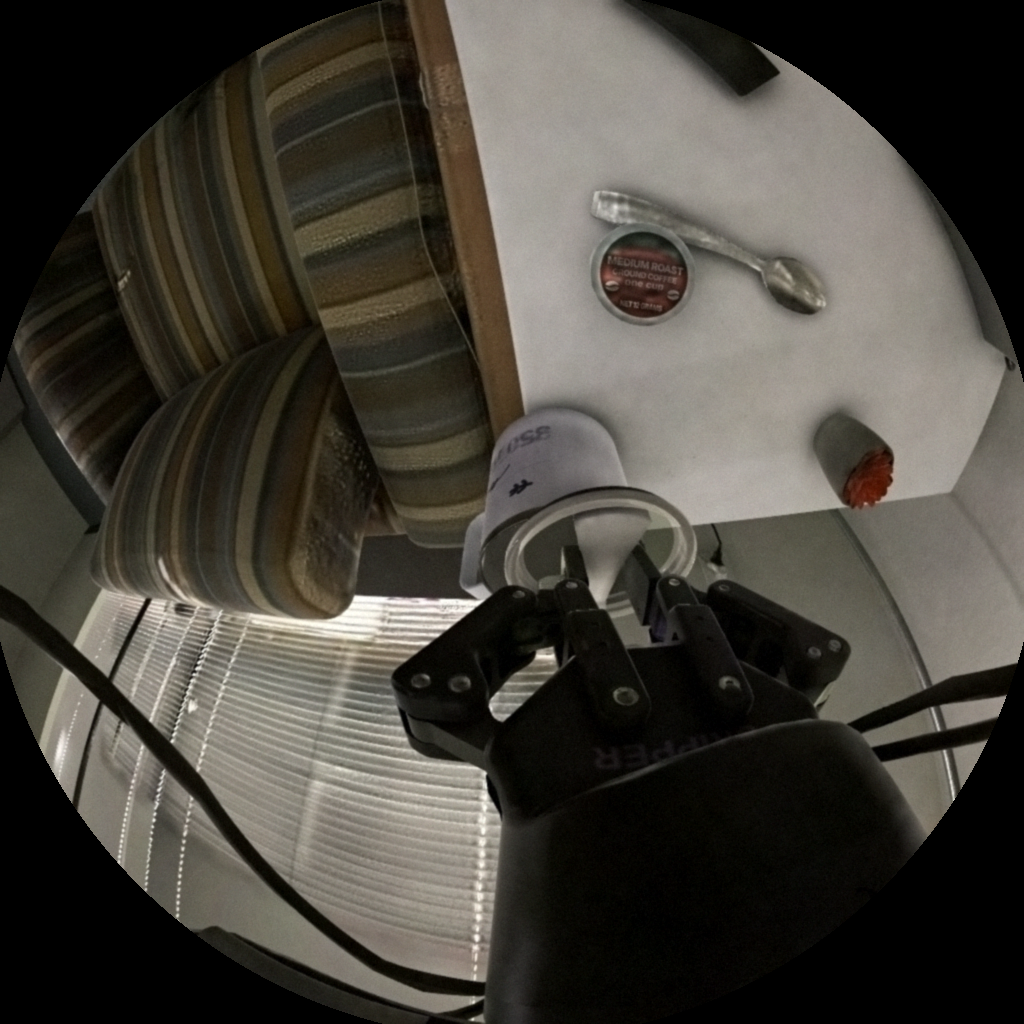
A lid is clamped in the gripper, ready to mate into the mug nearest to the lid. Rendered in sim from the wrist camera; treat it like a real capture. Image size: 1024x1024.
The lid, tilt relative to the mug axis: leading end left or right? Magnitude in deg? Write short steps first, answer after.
Leading end at (599, 553)
10 mm back along its center line: (602, 570)
If it were straight, that would be at (602, 570)
The difference has a component of 0.2 px right
At about 2.16 px/mm, that's 0.2 / 2.16 = 0.1 mm
Its rear end leans asin(0.1 / 10) = 1° that way, so its leading end points left
Final answer: 1° left

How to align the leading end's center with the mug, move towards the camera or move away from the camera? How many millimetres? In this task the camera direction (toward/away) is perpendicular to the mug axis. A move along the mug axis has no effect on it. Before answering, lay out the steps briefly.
Leading end at (599, 553), mug at (563, 573)
Gap along the axis ≈ 2.6 mm
Pushed straight in, it lands at (599, 549)
Its miss has a component of 19.4 px towards the camera
Scale that way ≈ 1.21 px/mm
Offset = 19.4 / 1.21 = 16.0 mm
Final answer: 16.0 mm away

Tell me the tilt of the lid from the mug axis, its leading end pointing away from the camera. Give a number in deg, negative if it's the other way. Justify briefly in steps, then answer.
Leading end at (599, 553)
10 mm back along its center line: (602, 570)
If it were straight, that would be at (602, 570)
The difference has a component of 0.2 px towards the camera
At about 1.27 px/mm, that's 0.2 / 1.27 = 0.2 mm
Its rear end leans asin(0.2 / 10) = 1° that way, so its leading end points away from the camera
Final answer: +1

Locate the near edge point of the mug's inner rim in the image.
(553, 515)

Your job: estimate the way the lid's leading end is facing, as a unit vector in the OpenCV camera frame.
[0.03, -0.69, 0.73]
